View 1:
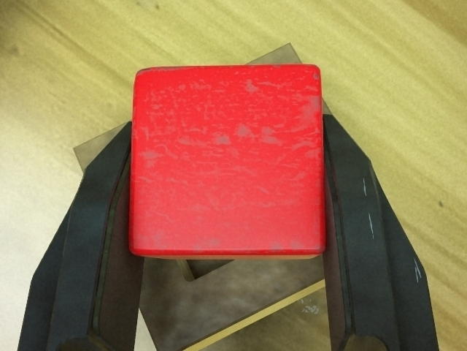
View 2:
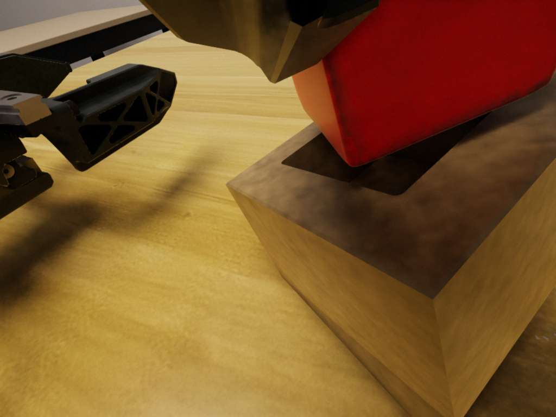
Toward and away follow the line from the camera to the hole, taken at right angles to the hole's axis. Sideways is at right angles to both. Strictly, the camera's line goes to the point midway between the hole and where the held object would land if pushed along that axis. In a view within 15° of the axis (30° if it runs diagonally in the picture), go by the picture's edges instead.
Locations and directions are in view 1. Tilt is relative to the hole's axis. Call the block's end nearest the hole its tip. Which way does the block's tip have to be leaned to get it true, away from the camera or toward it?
Toward

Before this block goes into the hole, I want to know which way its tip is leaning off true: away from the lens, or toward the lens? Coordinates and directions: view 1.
Away from the lens

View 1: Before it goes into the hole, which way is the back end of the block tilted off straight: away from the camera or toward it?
The back end is tilted 6° toward the camera.

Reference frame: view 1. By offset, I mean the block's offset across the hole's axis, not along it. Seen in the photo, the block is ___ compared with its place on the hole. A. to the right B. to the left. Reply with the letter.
A

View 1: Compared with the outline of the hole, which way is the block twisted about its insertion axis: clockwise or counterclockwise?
It's twisted clockwise.

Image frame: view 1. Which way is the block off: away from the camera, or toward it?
toward

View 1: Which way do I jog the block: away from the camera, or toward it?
away
